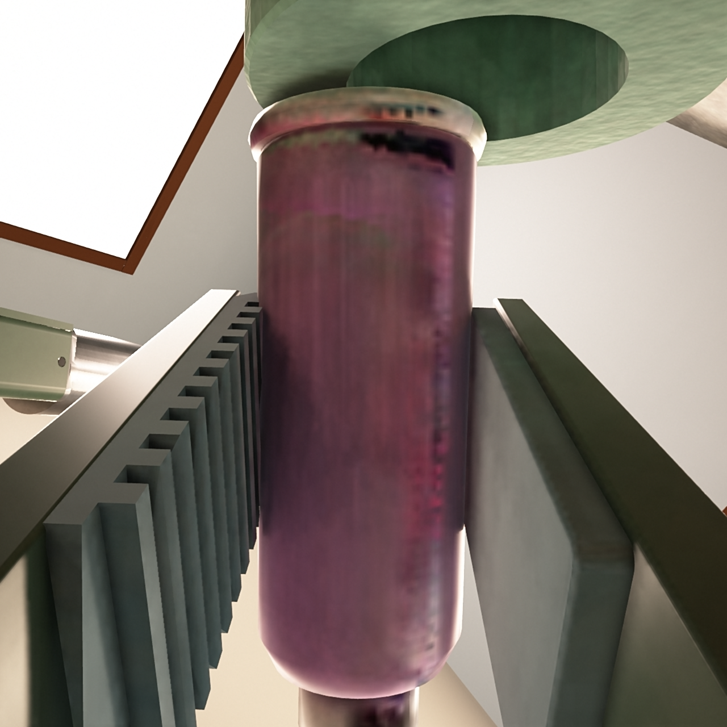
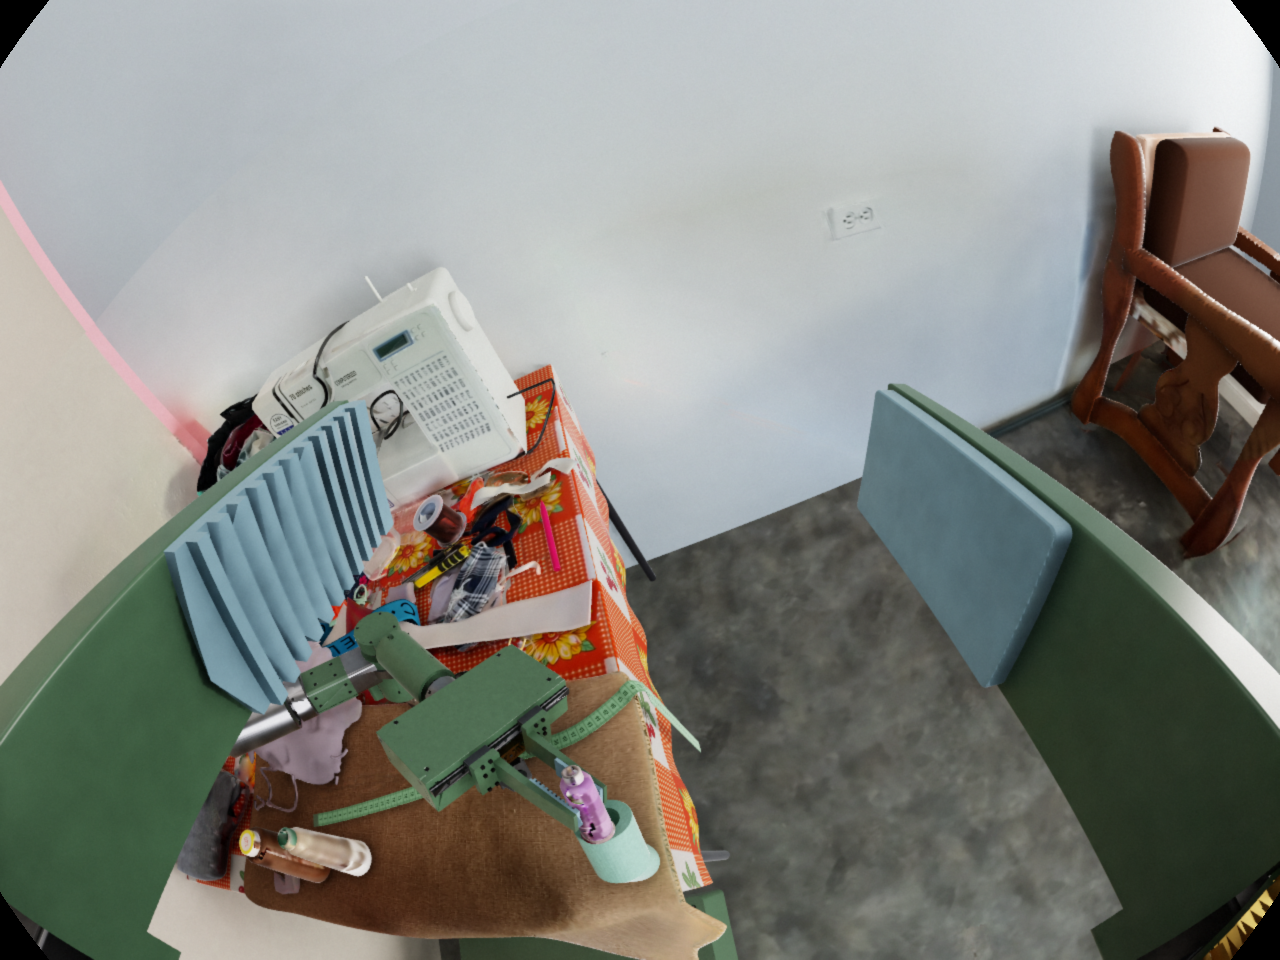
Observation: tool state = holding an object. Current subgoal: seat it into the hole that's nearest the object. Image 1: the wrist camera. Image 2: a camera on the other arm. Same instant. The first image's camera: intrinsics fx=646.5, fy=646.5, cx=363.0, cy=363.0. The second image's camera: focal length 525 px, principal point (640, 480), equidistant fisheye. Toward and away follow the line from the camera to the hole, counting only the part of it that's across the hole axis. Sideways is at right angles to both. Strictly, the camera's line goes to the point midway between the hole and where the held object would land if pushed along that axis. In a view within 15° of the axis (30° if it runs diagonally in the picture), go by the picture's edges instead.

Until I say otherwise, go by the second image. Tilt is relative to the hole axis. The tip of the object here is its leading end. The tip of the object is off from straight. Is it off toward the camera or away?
away

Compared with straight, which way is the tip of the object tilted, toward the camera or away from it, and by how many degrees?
Away from the camera, 2°

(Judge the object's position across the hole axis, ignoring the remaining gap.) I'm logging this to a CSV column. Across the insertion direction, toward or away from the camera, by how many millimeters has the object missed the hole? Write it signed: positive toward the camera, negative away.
12.5

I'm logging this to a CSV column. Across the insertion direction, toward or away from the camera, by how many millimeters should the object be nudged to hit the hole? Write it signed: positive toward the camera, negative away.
-12.5

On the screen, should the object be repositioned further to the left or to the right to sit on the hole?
It should be repositioned further to the right.

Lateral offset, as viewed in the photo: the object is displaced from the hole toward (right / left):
Left

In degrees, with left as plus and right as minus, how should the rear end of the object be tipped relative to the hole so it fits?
+2°
